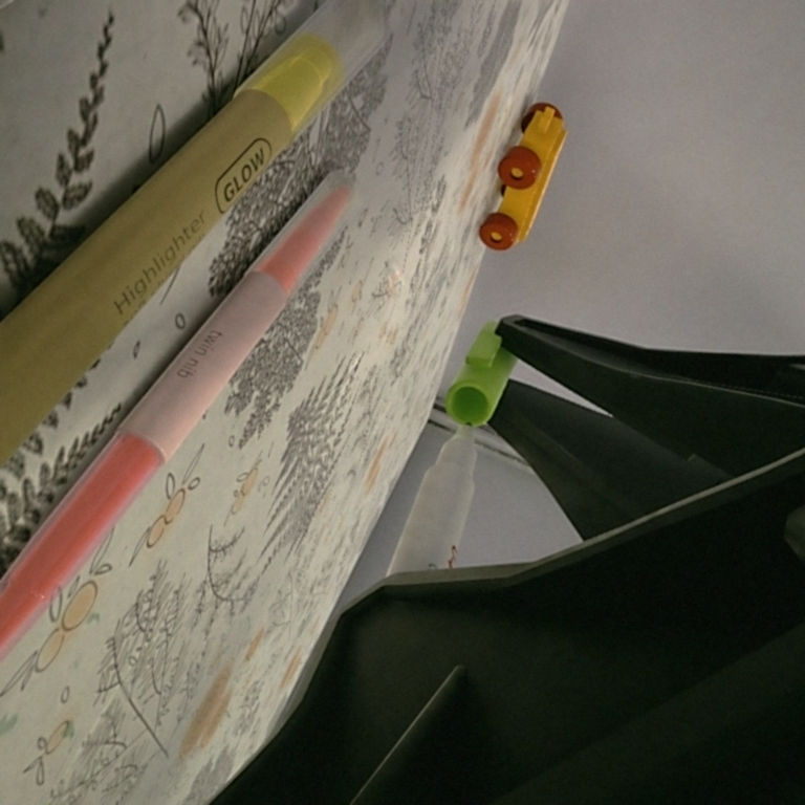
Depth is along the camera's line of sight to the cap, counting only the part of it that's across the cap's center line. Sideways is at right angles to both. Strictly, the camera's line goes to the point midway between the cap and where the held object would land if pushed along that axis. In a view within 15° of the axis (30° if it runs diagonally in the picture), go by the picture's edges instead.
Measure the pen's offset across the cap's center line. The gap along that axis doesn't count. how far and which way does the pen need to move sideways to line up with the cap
1.9 mm left
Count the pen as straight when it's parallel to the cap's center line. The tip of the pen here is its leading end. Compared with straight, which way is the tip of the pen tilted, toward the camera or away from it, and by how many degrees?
Toward the camera, 7°
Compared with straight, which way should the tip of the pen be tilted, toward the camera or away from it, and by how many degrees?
Away from the camera, 7°
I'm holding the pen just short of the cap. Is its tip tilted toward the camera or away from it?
Toward the camera.
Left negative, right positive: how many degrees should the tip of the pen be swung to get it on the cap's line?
4°
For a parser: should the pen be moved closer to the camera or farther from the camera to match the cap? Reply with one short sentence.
It should be moved closer to the camera.
